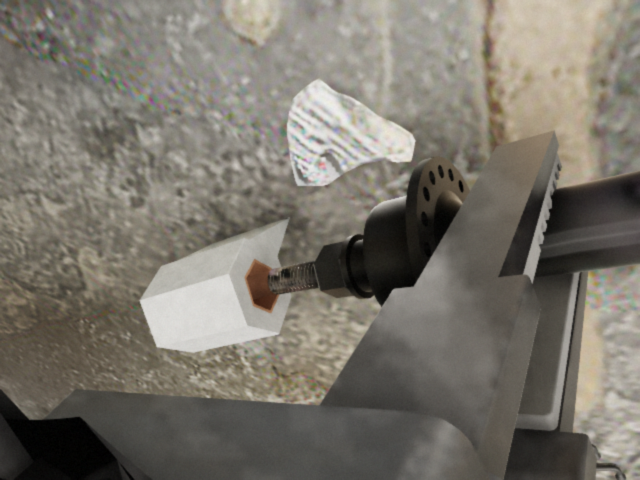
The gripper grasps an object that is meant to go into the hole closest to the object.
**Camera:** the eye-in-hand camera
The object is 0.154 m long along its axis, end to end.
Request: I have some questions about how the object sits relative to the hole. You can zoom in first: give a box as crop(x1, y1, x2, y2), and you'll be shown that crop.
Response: crop(180, 170, 410, 400)
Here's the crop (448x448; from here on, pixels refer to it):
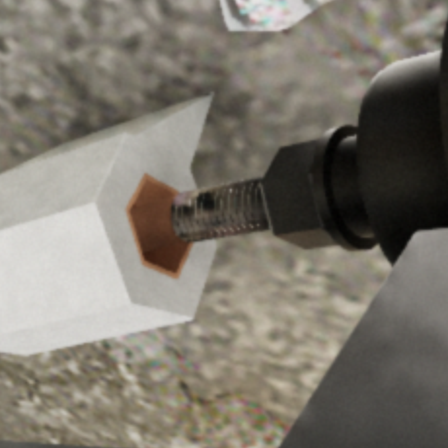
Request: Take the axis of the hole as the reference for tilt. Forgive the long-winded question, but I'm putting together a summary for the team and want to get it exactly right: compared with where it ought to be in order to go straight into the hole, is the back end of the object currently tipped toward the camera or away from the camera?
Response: Toward
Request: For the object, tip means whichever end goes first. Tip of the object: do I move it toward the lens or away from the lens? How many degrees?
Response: Toward the lens, 7°
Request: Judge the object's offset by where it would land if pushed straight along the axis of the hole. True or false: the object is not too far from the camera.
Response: True
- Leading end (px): (183, 217)
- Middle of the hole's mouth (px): (161, 226)
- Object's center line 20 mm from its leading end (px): (293, 198)
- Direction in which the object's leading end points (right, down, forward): [-0.80, 0.18, 0.57]
